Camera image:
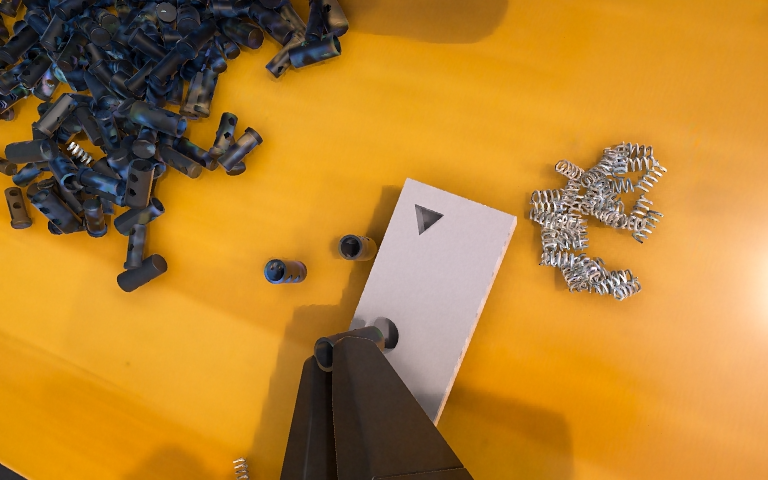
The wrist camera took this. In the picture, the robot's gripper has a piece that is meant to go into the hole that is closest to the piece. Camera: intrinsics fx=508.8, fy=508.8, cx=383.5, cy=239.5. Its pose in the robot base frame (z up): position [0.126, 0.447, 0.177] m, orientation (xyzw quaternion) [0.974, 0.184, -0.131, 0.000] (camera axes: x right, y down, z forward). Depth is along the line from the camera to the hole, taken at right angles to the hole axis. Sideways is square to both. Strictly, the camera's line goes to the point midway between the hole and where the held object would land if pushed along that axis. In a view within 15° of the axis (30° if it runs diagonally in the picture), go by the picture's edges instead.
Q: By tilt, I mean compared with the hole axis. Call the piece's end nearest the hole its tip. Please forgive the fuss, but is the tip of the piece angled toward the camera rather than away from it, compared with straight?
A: Yes
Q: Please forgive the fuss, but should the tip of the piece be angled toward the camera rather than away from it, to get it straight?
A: No
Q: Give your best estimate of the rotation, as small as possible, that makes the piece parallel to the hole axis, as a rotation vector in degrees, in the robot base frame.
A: [-13, 21, 0]
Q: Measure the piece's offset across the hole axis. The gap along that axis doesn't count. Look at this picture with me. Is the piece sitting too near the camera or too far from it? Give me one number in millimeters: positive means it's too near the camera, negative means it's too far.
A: +2.3 mm
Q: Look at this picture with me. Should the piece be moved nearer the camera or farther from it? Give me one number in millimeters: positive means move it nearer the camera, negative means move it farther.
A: -2.3 mm
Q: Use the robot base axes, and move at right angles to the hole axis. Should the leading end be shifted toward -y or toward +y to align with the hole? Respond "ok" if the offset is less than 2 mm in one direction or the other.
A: ok
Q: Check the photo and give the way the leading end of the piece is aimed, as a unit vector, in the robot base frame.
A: [0.36, 0.22, -0.91]
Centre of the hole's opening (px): (380, 335)
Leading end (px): (373, 340)
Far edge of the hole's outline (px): (364, 343)
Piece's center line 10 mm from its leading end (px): (348, 348)
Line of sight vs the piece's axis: 42°
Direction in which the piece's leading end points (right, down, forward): [0.63, -0.03, 0.77]
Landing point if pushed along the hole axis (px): (387, 333)
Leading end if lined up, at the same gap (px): (365, 343)
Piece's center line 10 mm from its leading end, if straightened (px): (362, 346)
